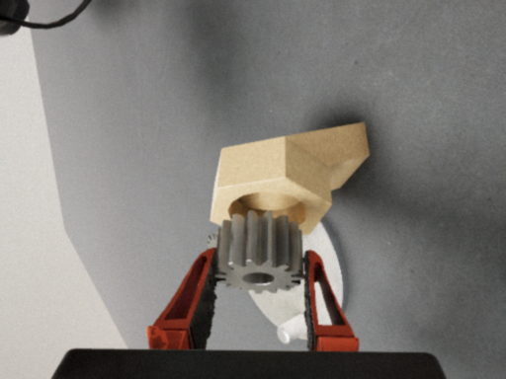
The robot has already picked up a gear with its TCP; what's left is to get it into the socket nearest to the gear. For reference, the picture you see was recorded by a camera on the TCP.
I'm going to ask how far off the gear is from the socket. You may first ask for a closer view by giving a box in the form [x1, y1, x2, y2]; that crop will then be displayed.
[180, 120, 360, 300]
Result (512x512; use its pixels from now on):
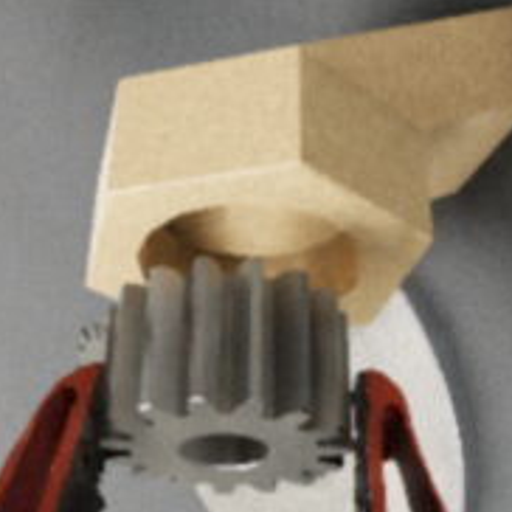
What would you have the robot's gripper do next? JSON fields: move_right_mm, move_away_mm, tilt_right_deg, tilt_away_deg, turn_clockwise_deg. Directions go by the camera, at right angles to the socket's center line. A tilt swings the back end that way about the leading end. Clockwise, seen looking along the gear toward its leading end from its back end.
{"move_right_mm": 3.9, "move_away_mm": 4.4, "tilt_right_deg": 0, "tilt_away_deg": 1, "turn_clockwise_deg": 0}
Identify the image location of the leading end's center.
[228, 317]
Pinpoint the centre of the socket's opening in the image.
[250, 266]
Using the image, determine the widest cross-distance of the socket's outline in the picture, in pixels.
229
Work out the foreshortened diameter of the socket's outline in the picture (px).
115
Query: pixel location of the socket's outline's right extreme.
[365, 270]
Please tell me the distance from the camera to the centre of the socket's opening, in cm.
19.8 cm
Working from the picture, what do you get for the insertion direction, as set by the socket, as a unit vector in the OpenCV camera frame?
[0.04, -0.83, 0.56]
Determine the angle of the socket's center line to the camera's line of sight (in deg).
60
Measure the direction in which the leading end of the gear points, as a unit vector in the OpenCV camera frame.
[0.04, -0.82, 0.57]
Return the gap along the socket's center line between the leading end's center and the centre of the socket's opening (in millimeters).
13.3
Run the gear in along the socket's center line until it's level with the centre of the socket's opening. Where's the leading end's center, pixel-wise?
[230, 253]
